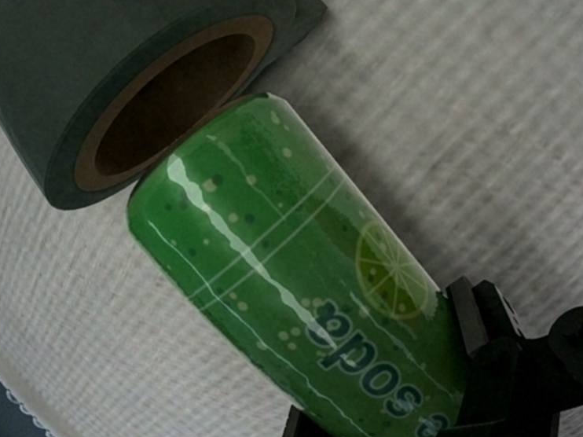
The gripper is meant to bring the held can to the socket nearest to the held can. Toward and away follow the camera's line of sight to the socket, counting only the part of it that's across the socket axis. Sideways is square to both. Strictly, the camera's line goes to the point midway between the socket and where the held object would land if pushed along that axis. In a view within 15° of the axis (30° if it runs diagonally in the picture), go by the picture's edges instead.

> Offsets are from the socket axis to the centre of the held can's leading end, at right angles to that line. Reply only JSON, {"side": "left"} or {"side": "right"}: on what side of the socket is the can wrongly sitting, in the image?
{"side": "left"}
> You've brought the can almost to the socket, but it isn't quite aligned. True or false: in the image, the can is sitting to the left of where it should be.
True
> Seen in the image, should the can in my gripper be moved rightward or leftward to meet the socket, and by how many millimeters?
Rightward, 4 mm
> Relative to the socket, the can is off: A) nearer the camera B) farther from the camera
A
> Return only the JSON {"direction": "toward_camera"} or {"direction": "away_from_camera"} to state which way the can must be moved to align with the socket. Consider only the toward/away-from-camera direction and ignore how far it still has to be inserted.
{"direction": "away_from_camera"}
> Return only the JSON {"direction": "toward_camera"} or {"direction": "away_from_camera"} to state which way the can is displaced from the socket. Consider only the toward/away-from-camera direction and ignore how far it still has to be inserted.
{"direction": "toward_camera"}
